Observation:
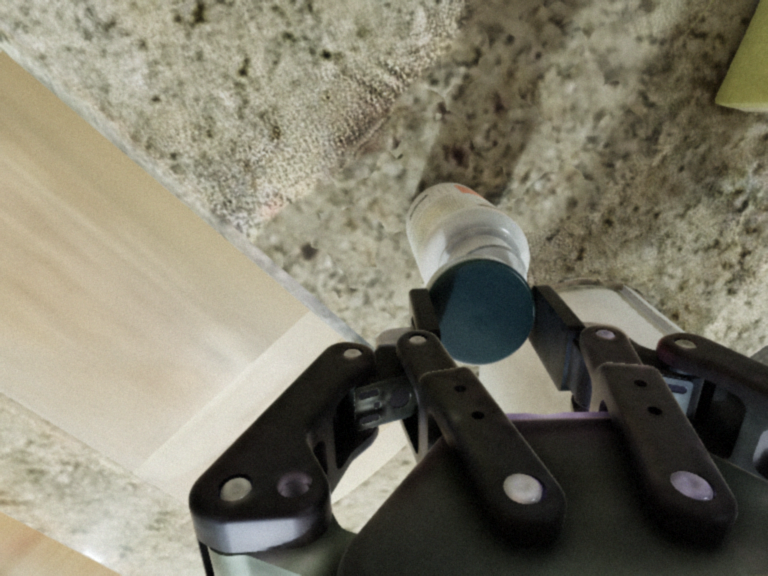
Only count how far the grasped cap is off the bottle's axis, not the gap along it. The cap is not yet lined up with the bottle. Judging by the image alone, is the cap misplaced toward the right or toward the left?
Toward the left

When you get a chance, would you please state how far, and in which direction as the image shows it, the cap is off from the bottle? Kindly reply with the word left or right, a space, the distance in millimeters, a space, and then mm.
left 9.5 mm

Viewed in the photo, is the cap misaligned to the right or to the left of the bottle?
Left

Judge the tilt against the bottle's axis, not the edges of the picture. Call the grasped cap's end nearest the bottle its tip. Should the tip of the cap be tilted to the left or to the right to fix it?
The tip should be tilted to the left.

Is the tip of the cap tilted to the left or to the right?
The tip is tilted to the right.

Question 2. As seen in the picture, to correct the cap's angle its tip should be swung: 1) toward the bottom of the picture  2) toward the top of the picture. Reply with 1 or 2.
2

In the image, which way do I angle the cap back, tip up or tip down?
Tip up

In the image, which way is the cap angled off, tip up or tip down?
Tip down

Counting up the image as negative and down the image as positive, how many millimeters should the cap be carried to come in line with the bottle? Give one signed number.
-4.2 mm

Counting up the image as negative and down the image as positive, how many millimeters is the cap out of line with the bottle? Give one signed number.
+4.2 mm
